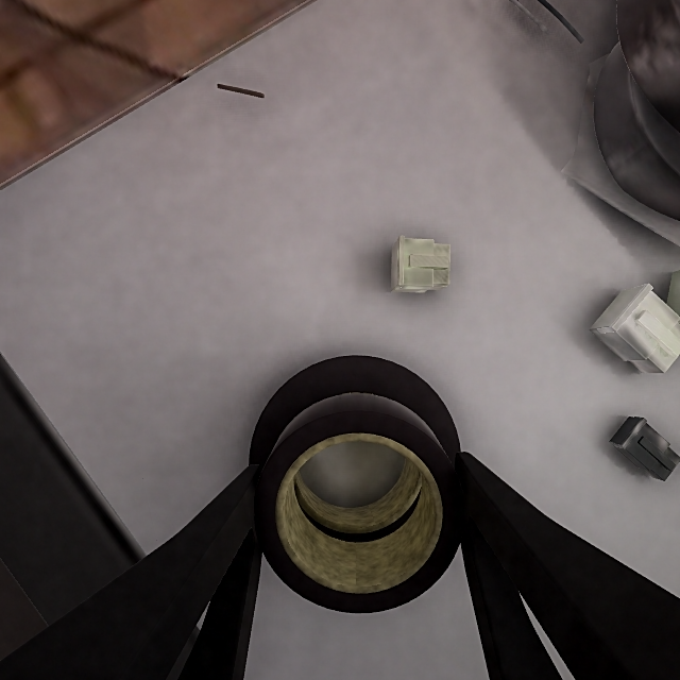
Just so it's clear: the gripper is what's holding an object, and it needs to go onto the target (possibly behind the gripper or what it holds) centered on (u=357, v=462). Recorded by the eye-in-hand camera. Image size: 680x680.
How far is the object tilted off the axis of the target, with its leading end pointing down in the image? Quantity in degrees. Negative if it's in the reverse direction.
-10
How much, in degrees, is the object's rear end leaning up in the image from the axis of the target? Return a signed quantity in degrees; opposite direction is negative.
-10
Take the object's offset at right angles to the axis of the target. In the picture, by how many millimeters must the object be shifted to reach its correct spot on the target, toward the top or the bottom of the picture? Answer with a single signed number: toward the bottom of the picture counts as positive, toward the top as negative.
-3.2 mm
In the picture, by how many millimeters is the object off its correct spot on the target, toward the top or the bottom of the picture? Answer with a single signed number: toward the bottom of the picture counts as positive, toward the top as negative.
+3.2 mm
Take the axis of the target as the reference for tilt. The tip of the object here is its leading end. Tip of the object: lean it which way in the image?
Left
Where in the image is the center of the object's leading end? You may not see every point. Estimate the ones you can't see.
[357, 480]
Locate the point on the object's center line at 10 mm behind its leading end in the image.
[358, 497]
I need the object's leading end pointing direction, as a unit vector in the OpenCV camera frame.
[0.03, -0.10, 0.99]
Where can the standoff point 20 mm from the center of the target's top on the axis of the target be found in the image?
[365, 479]
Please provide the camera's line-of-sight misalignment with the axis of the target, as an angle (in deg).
12 degrees
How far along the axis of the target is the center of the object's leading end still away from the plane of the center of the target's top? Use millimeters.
Can't tell exactly from nearly end-on: probably 0 to 14 mm. A look from the side would help.
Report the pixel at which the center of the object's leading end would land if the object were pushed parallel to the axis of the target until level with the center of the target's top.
[354, 474]
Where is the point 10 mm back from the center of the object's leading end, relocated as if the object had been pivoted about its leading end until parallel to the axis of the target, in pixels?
[361, 490]
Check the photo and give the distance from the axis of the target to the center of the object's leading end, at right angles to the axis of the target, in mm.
3.3 mm
